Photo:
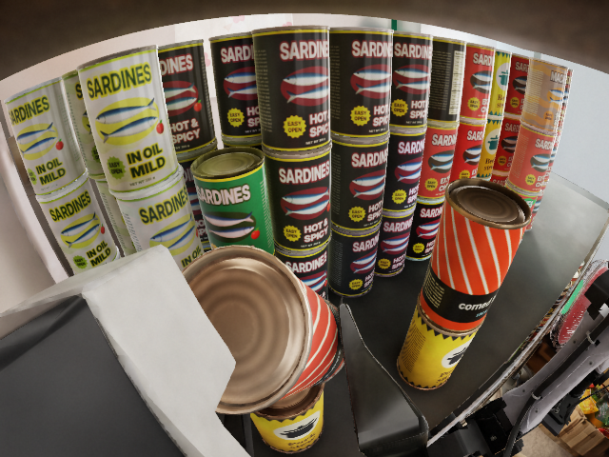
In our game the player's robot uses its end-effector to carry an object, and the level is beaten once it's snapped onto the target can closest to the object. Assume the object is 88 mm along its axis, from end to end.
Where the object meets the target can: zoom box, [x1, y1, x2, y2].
[150, 117, 490, 457]
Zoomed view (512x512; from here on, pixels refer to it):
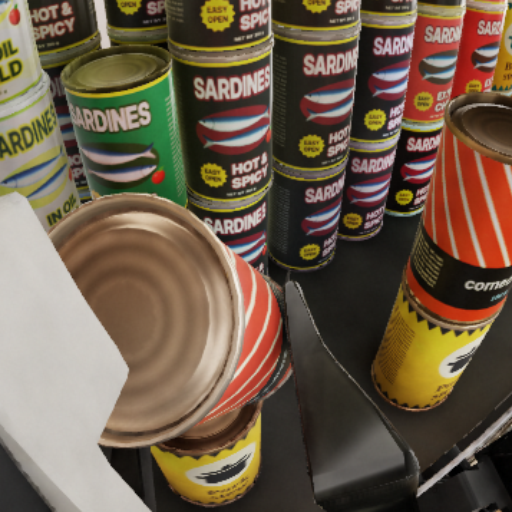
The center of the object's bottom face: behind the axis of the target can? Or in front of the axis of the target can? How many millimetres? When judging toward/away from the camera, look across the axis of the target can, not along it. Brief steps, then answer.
Leading end at (230, 337), target can at (193, 391)
Gap along the axis ≈ 19.1 mm
Pushed straight on, it lands at (232, 362)
Its miss has a component of 22.8 px away from the viewer
Scale that way ≈ 2.13 px/mm
Offset = 22.8 / 2.13 = 10.7 mm
Final answer: Behind, 10.7 mm
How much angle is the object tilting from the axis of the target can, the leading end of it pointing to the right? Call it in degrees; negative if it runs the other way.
18
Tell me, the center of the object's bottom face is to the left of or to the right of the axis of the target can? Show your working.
Leading end at (230, 337), target can at (193, 391)
Gap along the axis ≈ 19.1 mm
Pushed straight on, it lands at (232, 362)
Its miss has a component of 42.6 px to the right
Scale that way ≈ 2.53 px/mm
Offset = 42.6 / 2.53 = 16.8 mm
Final answer: Right
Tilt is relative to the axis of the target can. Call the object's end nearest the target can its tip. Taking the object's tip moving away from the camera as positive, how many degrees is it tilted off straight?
30°
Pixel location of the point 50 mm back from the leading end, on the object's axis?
(180, 329)
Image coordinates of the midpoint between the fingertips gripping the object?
(206, 316)
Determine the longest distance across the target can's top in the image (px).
138 px
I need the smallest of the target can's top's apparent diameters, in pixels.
117 px
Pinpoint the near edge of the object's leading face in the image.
(253, 403)
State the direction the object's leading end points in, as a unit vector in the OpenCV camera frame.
[0.27, 0.38, 0.89]
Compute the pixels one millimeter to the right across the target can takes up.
2.6
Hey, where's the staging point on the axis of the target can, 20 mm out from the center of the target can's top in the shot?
(187, 365)
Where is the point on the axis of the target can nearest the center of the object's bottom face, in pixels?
(188, 367)
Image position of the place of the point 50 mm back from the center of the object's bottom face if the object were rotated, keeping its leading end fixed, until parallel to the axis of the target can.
(222, 241)
